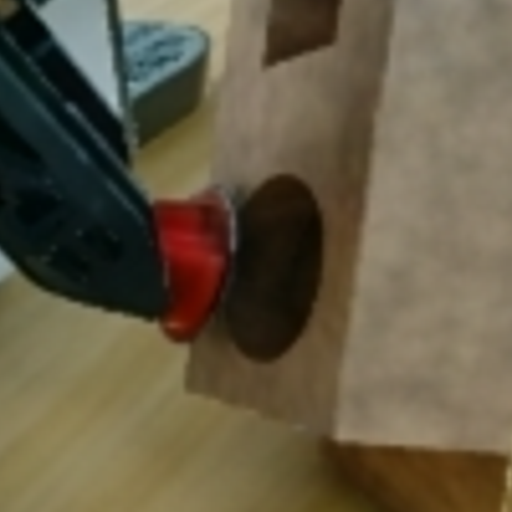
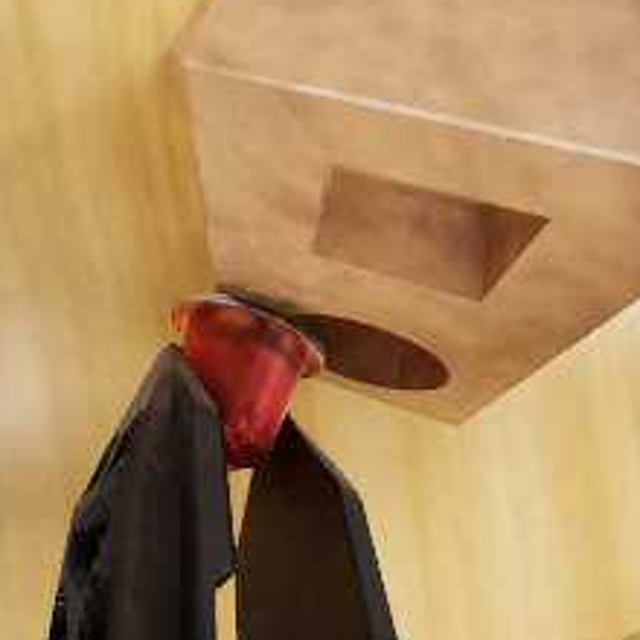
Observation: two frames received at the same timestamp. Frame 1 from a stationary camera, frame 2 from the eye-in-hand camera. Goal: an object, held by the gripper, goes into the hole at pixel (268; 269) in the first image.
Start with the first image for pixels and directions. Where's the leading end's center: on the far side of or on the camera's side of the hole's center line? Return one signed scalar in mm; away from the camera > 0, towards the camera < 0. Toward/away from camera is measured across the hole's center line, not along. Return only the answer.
24.5
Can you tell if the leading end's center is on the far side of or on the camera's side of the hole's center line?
Far side
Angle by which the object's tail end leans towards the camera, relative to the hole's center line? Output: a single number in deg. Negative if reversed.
1
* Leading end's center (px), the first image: (198, 266)
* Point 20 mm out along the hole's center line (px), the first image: (176, 259)
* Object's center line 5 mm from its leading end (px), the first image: (178, 262)
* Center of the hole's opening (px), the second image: (356, 354)
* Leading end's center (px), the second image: (246, 335)
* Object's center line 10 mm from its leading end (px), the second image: (233, 376)
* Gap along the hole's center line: 3.7 mm
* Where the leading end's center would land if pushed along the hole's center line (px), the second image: (251, 320)
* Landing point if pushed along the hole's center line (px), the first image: (213, 267)
